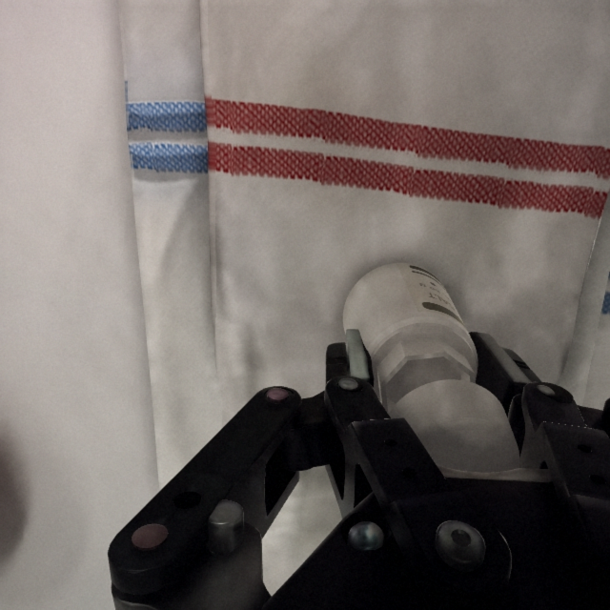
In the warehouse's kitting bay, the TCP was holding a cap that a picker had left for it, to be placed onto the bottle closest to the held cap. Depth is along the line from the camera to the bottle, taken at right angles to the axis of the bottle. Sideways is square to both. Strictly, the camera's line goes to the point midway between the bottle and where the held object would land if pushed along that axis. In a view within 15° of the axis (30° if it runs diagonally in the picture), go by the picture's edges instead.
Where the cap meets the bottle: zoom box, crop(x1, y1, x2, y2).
crop(320, 290, 530, 500)
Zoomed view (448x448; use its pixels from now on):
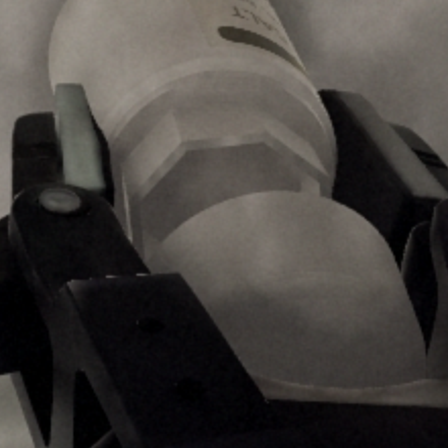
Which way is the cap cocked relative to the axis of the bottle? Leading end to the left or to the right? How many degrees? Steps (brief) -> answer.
Leading end at (264, 310)
10 mm back along its center line: (285, 364)
If it were straight, that would be at (284, 363)
The difference has a component of 0.3 px to the right
At about 8.91 px/mm, that's 0.3 / 8.91 = 0.0 mm
Its tail end leans asin(0.0 / 10) = 0° that way
Answer: 0°
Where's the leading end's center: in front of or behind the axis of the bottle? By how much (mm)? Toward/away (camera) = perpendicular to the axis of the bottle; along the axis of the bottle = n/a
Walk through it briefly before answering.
Leading end at (264, 310), bottle at (231, 225)
Gap along the axis ≈ 11.4 mm
Pushed straight on, it lands at (244, 259)
Its miss has a component of 37.1 px away from the viewer
Scale that way ≈ 6.47 px/mm
Offset = 37.1 / 6.47 = 5.7 mm
Answer: behind, 5.7 mm
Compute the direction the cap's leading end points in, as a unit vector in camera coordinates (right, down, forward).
[0.04, -0.36, 0.93]
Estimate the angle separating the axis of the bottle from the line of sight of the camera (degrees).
33°
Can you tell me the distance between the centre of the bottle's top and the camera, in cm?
14.1 cm
